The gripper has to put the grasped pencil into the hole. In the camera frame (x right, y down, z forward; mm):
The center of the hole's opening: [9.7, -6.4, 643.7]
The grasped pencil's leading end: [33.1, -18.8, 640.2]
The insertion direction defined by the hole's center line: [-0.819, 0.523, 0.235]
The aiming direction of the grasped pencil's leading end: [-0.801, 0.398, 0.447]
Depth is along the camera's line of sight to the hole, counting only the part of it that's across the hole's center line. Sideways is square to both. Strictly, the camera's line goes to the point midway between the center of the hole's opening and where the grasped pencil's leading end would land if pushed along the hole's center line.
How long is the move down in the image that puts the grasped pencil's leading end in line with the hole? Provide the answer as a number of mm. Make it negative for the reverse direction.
-2.1

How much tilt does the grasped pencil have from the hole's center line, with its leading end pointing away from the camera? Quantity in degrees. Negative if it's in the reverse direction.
13

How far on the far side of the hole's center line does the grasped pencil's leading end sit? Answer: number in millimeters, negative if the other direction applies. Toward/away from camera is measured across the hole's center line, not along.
2.8

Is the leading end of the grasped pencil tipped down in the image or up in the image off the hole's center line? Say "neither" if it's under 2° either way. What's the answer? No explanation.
up
